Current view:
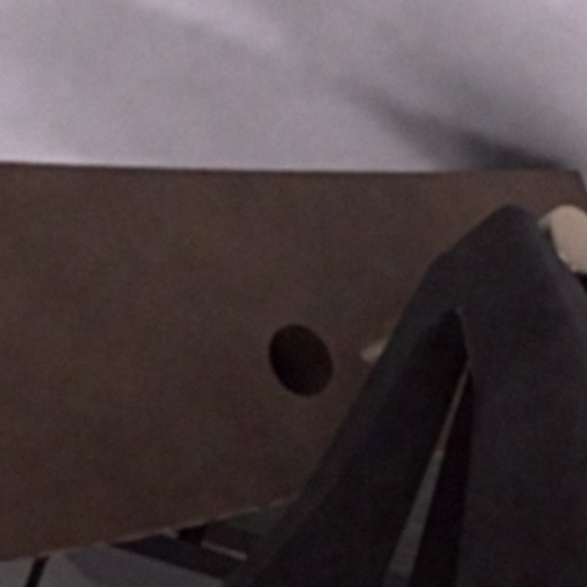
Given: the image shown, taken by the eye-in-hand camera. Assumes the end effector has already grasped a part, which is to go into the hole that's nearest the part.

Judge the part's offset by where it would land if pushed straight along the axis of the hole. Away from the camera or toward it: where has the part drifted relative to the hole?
Away from it
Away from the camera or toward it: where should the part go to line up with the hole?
Toward it
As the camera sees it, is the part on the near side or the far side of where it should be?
the far side
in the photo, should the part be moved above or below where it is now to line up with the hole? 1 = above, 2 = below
1
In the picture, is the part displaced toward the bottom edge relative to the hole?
Yes
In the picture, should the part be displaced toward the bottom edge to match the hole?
No
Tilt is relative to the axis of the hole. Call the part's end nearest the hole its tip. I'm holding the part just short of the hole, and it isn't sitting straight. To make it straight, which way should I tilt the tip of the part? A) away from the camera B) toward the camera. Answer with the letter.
B
